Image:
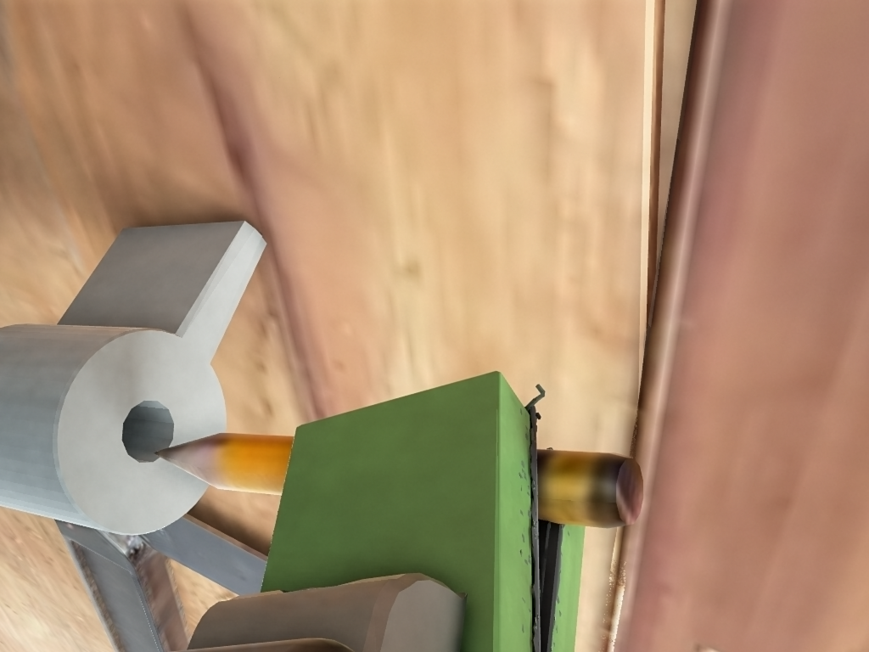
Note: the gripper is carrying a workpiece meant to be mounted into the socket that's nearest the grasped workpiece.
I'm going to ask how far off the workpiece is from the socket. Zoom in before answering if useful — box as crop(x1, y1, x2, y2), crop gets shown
crop(50, 320, 310, 580)
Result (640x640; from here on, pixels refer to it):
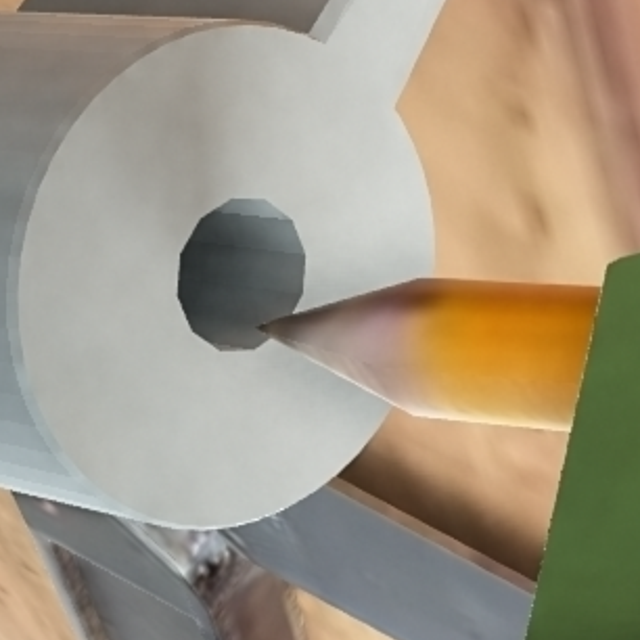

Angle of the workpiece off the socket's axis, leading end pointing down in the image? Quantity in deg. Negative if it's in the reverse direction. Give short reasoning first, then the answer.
Leading end at (255, 327)
20 mm back along its center line: (523, 347)
If it were straight, that would be at (511, 367)
The difference has a component of 21.2 px up in the image
At about 20.61 px/mm, that's 21.2 / 20.61 = 1.0 mm
Its tail end leans asin(1.0 / 20) = 3° that way, so its leading end points down in the image
So: 3

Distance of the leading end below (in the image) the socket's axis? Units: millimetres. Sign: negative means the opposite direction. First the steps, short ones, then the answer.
Leading end at (255, 327), socket at (242, 274)
Gap along the axis ≈ 4.3 mm
Pushed straight in, it lands at (206, 320)
Its miss has a component of 50.6 px down in the image
Scale that way ≈ 18.31 px/mm
Offset = 50.6 / 18.31 = 2.8 mm
So: 2.8

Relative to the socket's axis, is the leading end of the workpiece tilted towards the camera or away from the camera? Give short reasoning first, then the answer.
If it were straight, the workpiece would be seen about 38° from end-on
It's seen about 40° from end-on
Its tail end leans 40 - 38 = 2° away from the camera, so its leading end points towards the camera
So: towards

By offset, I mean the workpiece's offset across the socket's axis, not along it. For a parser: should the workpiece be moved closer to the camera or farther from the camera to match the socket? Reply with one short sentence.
It should be moved farther from the camera.

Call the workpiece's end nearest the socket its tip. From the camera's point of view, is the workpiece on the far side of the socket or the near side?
The near side
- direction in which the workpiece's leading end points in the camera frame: [-0.82, 0.02, 0.57]
